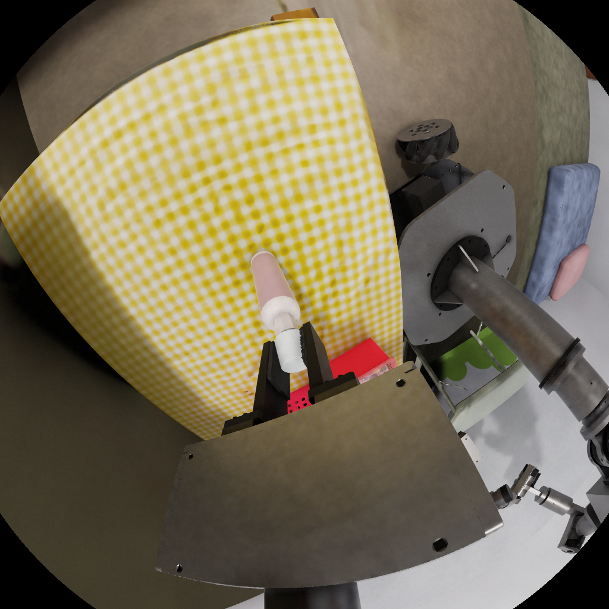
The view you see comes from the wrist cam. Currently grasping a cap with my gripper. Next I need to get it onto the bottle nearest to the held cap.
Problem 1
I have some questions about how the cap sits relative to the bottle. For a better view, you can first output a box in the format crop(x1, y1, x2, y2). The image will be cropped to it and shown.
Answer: crop(240, 280, 340, 380)
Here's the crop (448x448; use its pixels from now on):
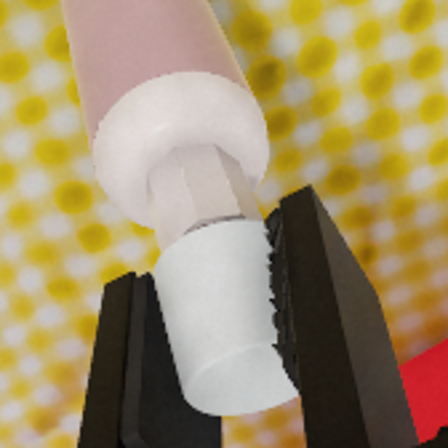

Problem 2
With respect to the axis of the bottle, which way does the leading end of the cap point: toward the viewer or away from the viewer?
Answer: Toward

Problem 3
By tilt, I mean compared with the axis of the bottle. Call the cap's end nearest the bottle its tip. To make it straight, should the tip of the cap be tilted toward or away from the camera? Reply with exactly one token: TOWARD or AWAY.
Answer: AWAY

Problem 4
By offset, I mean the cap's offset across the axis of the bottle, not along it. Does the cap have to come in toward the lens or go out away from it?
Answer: out

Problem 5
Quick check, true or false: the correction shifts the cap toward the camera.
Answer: False

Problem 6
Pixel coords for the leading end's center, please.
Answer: [221, 260]

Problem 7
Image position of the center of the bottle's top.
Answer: [218, 254]

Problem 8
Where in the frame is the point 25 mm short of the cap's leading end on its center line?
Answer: [255, 377]

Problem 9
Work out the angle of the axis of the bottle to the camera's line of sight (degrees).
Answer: 45°

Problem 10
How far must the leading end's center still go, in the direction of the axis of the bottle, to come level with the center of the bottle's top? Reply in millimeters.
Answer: 4 mm

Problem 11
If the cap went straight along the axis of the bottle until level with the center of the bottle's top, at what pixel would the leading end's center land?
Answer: [216, 245]

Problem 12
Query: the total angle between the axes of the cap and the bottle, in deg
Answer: 13°
